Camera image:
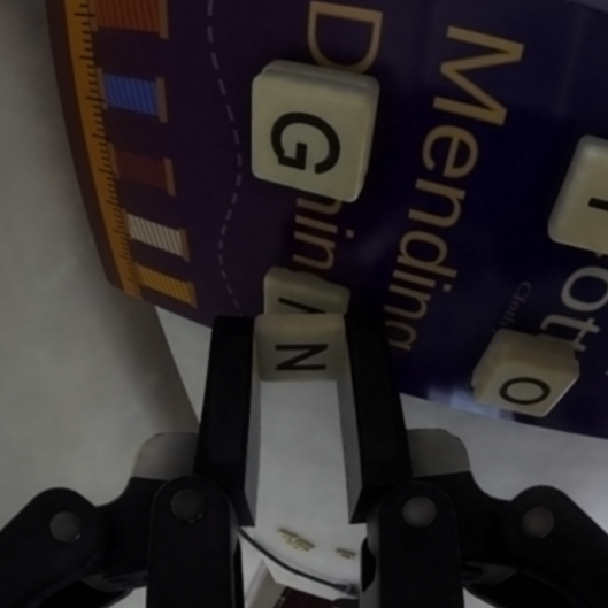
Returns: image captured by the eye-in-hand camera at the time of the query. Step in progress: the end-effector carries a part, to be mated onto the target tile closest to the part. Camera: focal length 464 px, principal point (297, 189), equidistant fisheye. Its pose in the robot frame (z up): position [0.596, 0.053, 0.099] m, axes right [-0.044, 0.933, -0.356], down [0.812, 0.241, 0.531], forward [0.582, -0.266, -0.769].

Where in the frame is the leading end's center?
(300, 343)

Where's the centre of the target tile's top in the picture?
(300, 316)

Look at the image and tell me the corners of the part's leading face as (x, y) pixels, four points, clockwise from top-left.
(254, 313), (346, 312), (340, 368), (259, 369)

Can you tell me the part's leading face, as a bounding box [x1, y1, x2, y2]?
[254, 312, 346, 369]

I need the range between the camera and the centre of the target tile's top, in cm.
10.8 cm

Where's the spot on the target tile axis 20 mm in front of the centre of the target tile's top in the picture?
(266, 385)

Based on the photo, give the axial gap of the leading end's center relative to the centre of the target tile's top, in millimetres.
6.2 mm

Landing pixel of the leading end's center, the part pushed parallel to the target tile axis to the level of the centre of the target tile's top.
(309, 323)

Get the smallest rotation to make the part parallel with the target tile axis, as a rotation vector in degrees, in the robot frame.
[22, 6, 0]

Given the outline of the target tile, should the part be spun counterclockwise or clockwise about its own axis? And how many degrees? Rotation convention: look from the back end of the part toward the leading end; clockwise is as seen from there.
clockwise, 3°

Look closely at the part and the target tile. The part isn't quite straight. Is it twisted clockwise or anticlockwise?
anticlockwise

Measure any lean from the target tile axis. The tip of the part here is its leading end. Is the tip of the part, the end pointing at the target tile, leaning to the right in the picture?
No

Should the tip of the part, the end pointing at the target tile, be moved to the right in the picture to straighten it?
Yes

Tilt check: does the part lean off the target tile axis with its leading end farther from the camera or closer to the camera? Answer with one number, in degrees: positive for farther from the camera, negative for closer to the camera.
11

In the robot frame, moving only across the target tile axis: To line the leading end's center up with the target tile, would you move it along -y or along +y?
-y

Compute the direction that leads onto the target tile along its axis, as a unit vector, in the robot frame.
[0.00, 0.00, -1.00]
